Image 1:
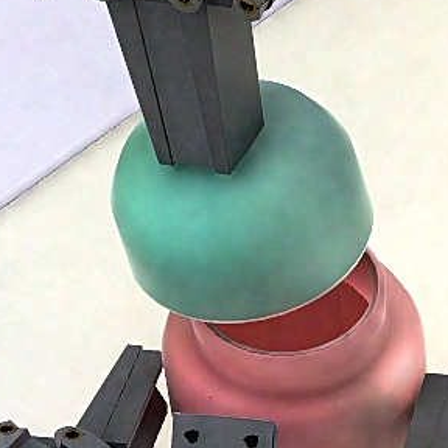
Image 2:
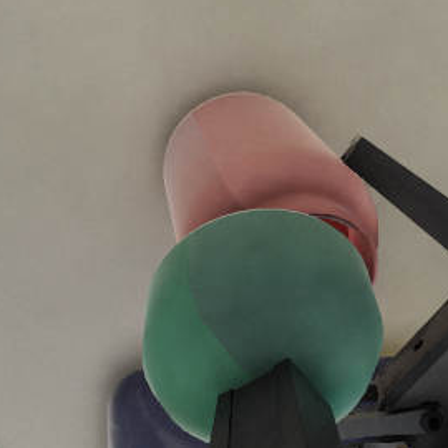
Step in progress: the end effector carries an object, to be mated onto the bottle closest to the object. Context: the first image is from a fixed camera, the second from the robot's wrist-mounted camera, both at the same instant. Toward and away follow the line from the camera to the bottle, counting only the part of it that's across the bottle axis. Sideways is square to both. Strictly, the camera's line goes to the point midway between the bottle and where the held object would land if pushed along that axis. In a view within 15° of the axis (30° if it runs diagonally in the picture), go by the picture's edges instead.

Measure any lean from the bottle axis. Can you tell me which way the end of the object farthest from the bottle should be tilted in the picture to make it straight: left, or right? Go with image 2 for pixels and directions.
Right
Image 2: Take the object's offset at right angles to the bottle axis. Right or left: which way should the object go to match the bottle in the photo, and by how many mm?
Right, 16.0 mm
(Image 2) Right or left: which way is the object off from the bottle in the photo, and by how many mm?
Left, 16.0 mm
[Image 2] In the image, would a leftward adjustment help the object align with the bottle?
No
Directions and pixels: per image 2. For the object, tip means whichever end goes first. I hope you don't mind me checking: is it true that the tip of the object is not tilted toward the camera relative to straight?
No
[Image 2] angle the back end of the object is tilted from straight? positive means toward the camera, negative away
-2°
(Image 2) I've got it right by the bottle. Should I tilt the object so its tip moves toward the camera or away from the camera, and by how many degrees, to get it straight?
Tip away from the camera, 2°
